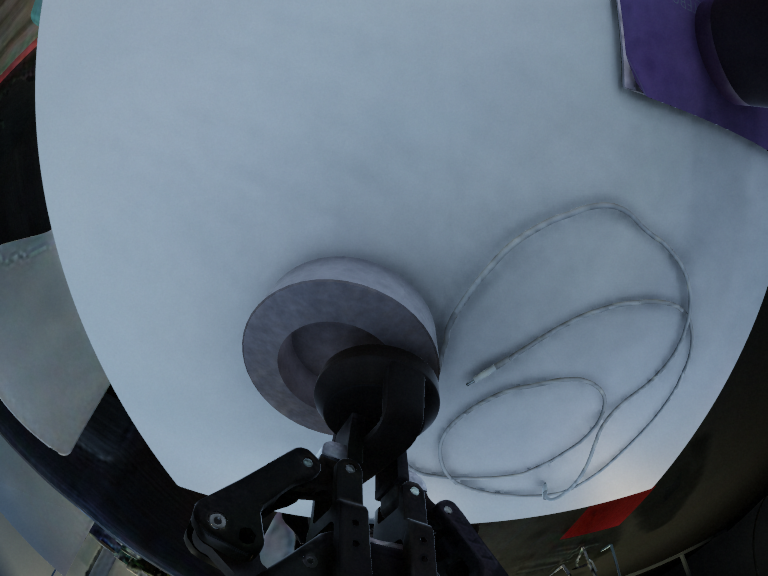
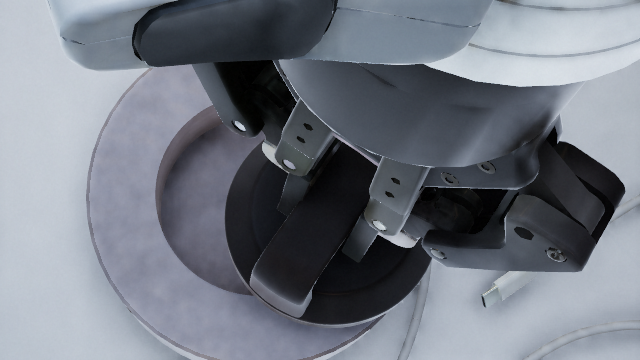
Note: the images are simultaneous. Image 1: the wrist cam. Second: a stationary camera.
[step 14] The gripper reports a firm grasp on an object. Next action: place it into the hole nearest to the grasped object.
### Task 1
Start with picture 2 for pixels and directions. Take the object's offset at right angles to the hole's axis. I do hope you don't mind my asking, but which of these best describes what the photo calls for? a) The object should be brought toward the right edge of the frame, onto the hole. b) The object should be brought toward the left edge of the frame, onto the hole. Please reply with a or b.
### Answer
b
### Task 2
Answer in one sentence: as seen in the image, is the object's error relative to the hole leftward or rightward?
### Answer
Its error is rightward.
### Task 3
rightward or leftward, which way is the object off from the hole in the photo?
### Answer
rightward
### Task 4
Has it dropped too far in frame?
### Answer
Yes
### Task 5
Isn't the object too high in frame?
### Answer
No
